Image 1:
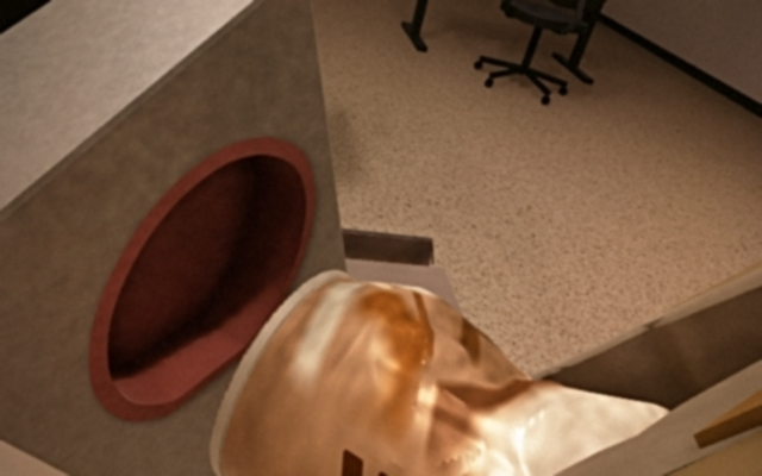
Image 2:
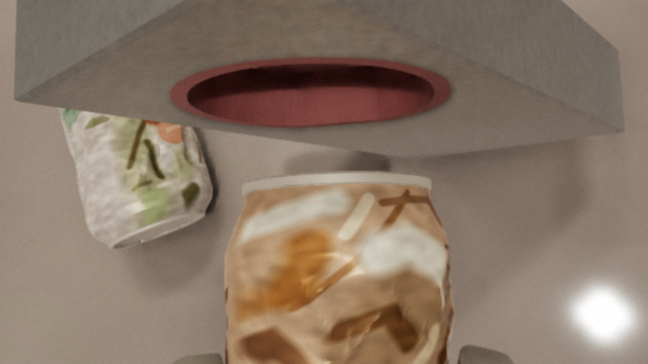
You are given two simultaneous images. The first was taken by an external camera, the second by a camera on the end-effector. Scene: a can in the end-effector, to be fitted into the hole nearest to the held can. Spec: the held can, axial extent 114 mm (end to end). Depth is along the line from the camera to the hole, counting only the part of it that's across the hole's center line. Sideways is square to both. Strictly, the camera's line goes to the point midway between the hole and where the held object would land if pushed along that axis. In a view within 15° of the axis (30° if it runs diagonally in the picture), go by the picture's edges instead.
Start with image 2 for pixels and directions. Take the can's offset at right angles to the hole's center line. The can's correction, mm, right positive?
-6 mm
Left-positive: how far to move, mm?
6 mm
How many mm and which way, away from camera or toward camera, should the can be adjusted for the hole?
16 mm toward the camera.
